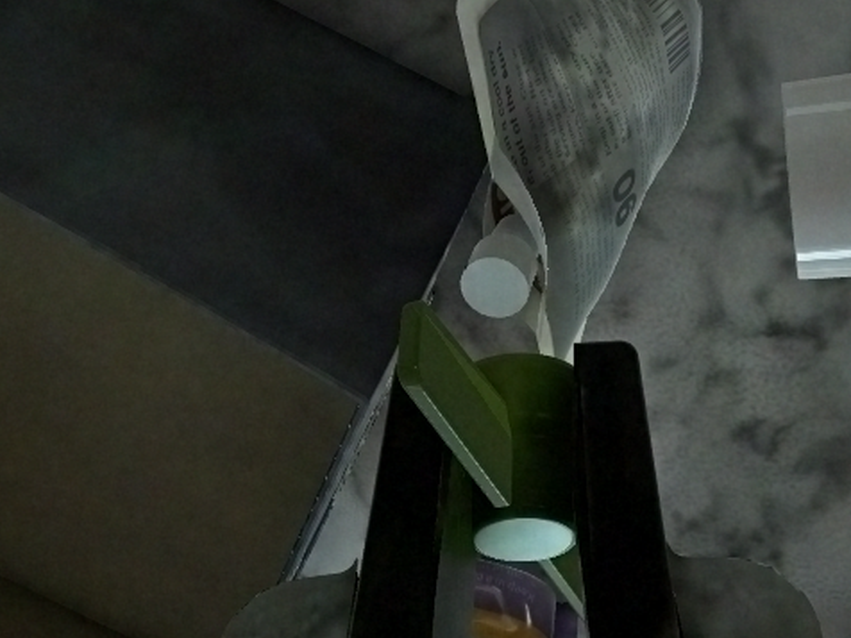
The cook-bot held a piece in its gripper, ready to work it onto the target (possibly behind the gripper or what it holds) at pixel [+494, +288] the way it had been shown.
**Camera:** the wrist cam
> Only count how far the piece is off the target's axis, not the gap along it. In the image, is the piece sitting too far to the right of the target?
Yes
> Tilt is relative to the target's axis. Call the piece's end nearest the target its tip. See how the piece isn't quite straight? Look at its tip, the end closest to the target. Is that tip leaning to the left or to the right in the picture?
Left
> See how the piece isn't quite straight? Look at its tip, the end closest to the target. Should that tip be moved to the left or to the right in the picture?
Right
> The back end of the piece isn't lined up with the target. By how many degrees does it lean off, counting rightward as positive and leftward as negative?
+16°
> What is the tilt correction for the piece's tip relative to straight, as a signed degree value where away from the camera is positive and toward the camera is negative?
+17°
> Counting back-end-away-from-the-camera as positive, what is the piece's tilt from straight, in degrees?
17 degrees
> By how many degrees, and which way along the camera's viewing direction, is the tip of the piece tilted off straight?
17° toward the camera
